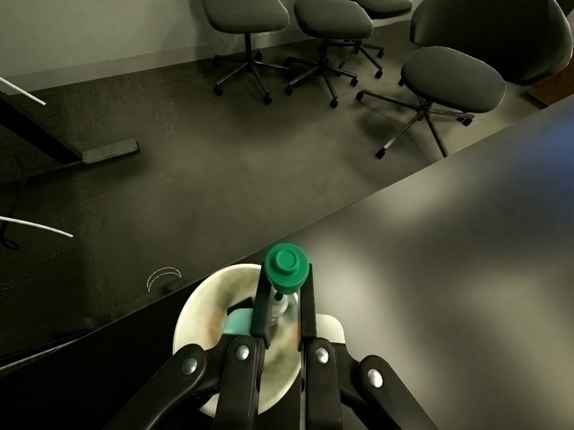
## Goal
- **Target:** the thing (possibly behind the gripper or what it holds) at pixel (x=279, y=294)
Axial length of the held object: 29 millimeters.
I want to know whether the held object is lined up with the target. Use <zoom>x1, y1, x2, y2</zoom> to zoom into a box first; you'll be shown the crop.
<zoom>230, 240, 330, 340</zoom>
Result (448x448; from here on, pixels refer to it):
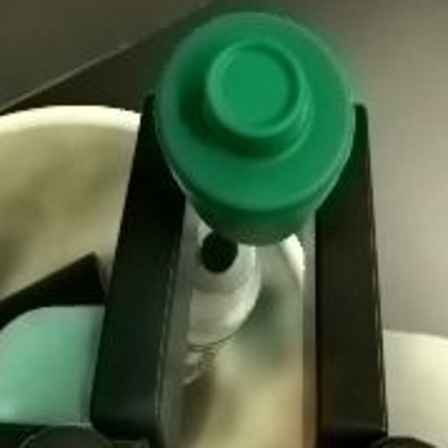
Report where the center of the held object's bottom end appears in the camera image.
(252, 169)
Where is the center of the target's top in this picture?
(222, 245)
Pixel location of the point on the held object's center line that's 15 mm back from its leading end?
(253, 127)
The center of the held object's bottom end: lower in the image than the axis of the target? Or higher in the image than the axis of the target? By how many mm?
Higher, 6.3 mm
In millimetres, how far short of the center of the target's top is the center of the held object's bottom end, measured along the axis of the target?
Can't tell exactly when looking along the axis: roughly 20 to 34 mm. A side view would settle it.
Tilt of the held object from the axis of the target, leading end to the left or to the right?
Right
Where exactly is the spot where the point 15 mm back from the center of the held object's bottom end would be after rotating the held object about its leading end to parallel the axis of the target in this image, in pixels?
(264, 147)
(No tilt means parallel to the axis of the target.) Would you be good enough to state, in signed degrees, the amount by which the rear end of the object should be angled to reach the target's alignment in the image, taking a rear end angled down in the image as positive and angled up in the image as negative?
+7°
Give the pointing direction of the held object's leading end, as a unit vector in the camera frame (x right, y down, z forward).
[-0.01, 0.55, 0.83]
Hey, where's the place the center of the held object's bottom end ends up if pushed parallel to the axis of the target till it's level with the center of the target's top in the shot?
(237, 197)
